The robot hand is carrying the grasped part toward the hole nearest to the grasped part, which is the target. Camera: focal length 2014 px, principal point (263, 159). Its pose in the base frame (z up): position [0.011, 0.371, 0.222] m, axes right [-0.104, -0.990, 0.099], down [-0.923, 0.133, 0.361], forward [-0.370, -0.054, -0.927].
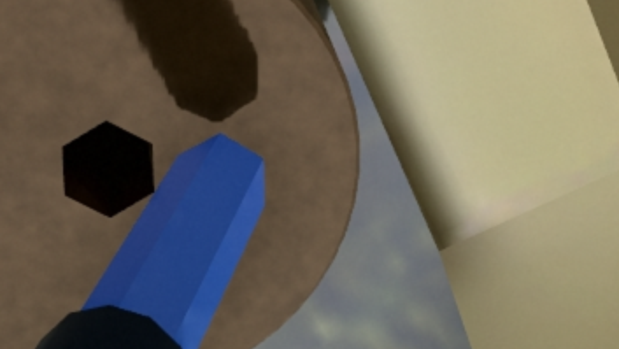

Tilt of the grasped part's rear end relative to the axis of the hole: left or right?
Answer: left
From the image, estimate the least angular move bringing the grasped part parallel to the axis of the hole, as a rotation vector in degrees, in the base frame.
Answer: [14, -4, 0]
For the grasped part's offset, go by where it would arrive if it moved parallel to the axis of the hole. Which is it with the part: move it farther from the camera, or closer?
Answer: Move it farther from the camera, 3.0 mm.
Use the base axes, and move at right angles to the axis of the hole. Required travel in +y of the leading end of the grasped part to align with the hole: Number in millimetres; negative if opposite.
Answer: 10.7
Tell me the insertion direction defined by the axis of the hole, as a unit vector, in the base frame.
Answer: [0.00, 0.00, -1.00]
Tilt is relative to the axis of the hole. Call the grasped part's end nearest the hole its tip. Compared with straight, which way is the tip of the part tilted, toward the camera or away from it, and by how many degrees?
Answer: Away from the camera, 4°
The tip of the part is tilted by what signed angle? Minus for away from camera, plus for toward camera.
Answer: -4°
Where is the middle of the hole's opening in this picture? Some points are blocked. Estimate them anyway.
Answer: (108, 169)
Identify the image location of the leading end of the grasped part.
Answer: (221, 180)
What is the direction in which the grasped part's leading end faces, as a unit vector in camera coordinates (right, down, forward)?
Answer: [0.16, -0.32, 0.94]
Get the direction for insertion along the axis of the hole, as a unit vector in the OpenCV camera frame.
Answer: [-0.10, -0.36, 0.93]
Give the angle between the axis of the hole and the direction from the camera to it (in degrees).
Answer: 22°
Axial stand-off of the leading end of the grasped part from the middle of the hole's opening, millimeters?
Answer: 14.4 mm
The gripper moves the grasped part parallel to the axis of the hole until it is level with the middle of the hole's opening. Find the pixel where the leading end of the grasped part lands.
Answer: (209, 127)
